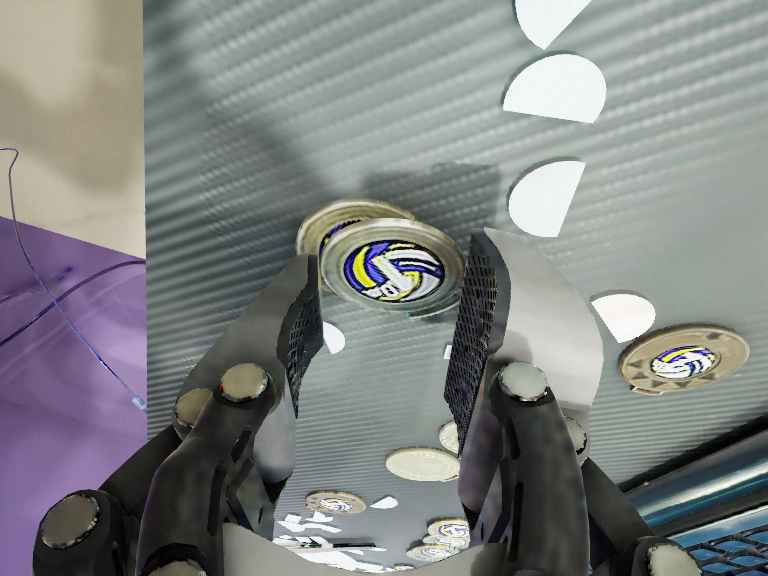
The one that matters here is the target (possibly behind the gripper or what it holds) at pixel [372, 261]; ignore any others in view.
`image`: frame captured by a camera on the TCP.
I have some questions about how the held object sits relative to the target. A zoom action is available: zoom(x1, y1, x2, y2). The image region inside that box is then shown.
zoom(100, 40, 520, 460)
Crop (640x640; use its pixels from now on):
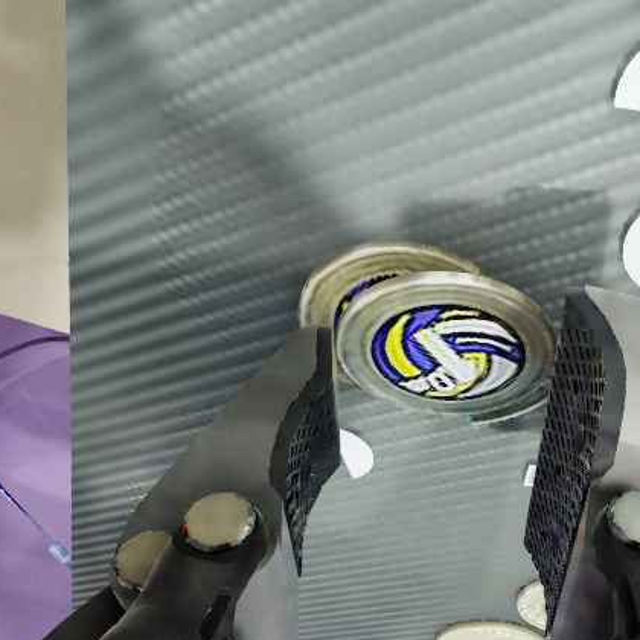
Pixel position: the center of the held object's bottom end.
[452, 353]
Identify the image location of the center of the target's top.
[414, 336]
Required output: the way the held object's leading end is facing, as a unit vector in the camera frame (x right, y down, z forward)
[0.06, -0.81, 0.58]
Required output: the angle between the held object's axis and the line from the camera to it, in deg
52
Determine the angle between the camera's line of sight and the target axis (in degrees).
45
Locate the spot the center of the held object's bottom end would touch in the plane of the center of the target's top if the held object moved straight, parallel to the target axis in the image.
[454, 337]
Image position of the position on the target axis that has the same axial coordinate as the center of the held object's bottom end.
[412, 352]
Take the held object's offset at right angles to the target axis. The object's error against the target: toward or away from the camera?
Toward
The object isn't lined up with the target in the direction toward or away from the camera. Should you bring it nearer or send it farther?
Farther
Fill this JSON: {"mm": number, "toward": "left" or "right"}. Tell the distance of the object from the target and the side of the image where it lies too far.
{"mm": 7, "toward": "right"}
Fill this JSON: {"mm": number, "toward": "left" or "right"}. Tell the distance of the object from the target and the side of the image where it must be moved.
{"mm": 7, "toward": "left"}
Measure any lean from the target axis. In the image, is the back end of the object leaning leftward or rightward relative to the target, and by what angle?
Rightward, 2°
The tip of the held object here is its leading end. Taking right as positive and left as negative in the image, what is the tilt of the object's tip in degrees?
-2°
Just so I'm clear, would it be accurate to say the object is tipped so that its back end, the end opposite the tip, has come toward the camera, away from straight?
No
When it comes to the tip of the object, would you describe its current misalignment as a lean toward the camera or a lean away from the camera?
Toward
